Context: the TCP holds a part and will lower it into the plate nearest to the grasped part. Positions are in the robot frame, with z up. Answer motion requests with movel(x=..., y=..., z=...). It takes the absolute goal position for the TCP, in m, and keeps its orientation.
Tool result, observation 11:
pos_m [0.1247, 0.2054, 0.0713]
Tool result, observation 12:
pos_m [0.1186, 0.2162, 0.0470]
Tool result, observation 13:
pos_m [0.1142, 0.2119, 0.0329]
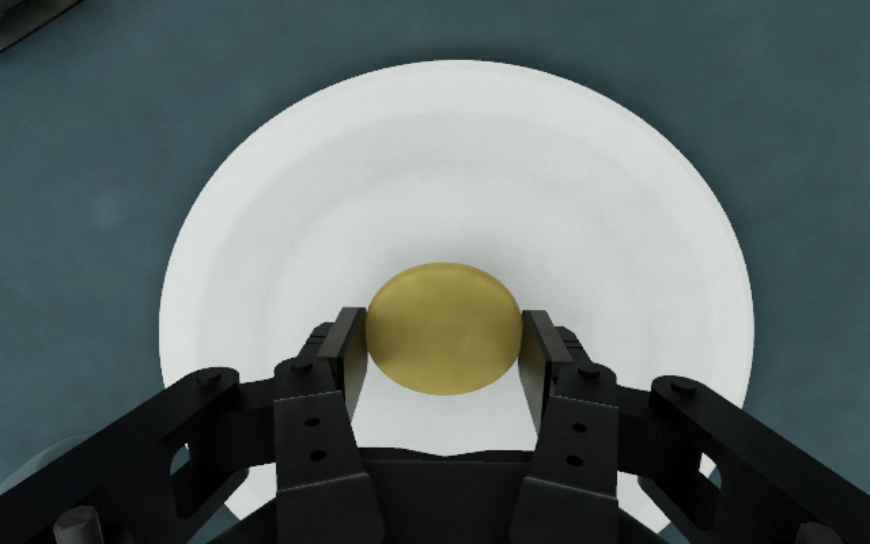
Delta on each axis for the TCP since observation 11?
[-0.0105, 0.0065, -0.0384]
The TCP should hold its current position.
movel(x=0.1142, y=0.2119, z=0.0329)
